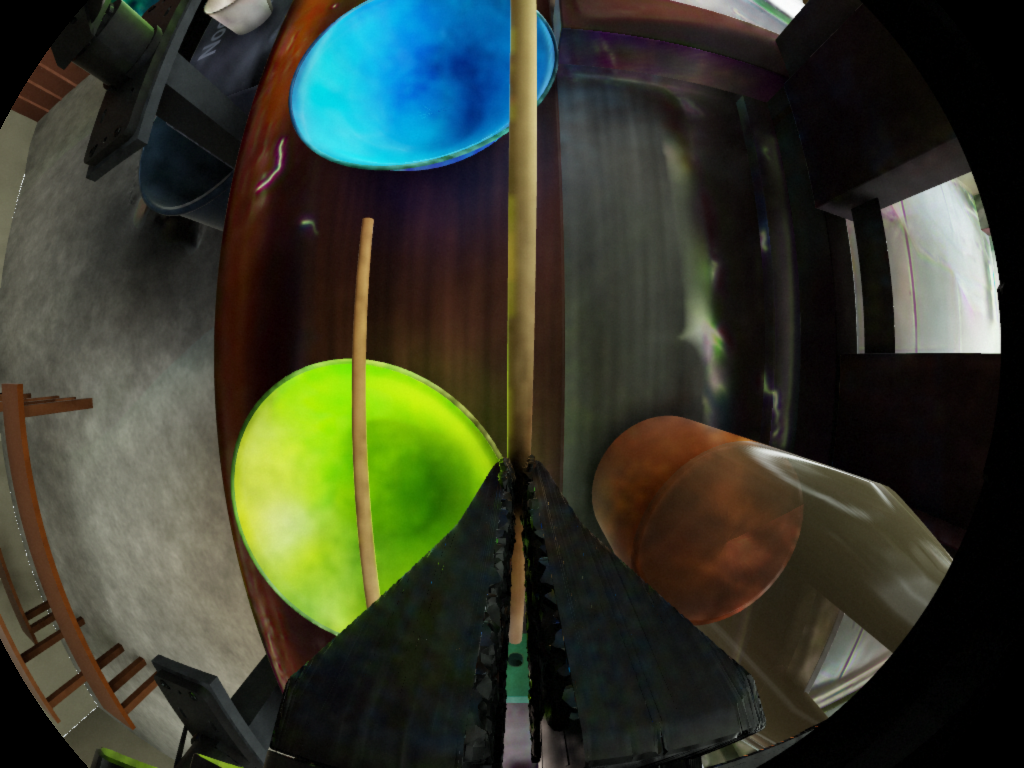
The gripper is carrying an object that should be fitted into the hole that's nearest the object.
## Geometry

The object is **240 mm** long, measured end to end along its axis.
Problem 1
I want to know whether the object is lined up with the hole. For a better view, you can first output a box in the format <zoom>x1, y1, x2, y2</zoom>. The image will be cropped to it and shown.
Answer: <zoom>460, 600, 560, 700</zoom>
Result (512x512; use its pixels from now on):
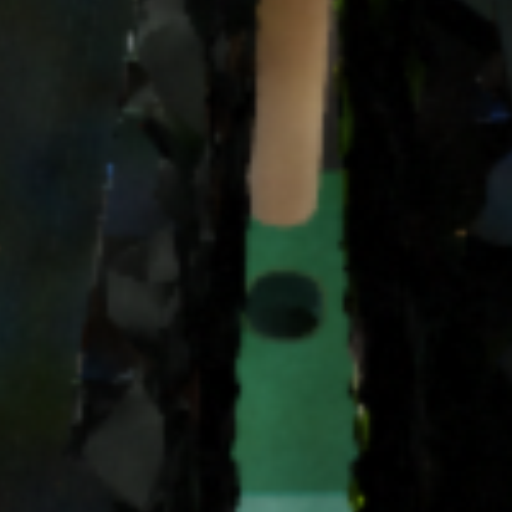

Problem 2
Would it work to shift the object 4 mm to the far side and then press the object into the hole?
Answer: No. That move goes the wrong way. Move the object 4 mm to the near side. Then guide it straight in.
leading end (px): [281, 194]
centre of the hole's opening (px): [284, 305]
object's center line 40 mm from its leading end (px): [286, 2]
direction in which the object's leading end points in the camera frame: [0.00, 0.86, 0.52]
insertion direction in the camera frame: [0.00, 0.86, 0.51]
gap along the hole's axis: 21 mm
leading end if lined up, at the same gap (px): [286, 232]
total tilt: 0°
